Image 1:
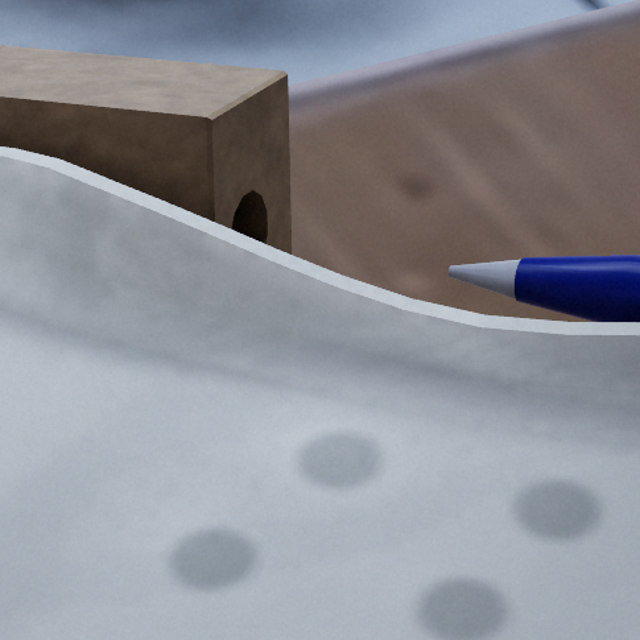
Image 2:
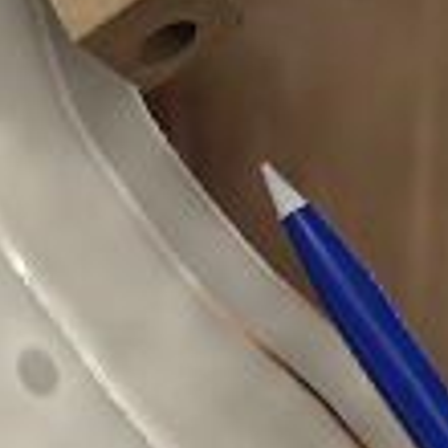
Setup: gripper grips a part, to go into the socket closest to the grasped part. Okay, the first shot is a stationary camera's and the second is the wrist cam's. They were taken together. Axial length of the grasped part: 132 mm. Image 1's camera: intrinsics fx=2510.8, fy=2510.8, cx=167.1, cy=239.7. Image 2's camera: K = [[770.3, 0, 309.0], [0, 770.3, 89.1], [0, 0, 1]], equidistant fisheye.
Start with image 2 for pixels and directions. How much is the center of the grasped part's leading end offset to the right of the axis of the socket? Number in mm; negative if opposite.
2
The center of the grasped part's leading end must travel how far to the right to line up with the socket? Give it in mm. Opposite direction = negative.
-2
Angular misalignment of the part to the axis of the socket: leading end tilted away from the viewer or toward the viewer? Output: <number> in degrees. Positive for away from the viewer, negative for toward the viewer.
0
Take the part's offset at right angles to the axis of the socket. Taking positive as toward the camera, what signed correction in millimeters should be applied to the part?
+2 mm
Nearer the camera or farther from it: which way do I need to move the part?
Nearer the camera.
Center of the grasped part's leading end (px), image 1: [450, 271]
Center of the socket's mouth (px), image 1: [248, 235]
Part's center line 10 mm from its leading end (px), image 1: [539, 282]
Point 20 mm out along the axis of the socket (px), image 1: [419, 256]
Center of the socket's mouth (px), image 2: [166, 43]
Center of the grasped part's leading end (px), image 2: [264, 165]
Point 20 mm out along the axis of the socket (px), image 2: [236, 156]
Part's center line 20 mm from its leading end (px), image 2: [343, 287]
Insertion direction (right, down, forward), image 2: [-0.54, -0.79, 0.30]
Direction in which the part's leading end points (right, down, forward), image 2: [-0.54, -0.78, 0.31]
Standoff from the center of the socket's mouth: 23 mm
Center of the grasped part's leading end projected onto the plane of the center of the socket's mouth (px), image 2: [184, 39]
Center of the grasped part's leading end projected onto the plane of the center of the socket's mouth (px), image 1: [257, 247]
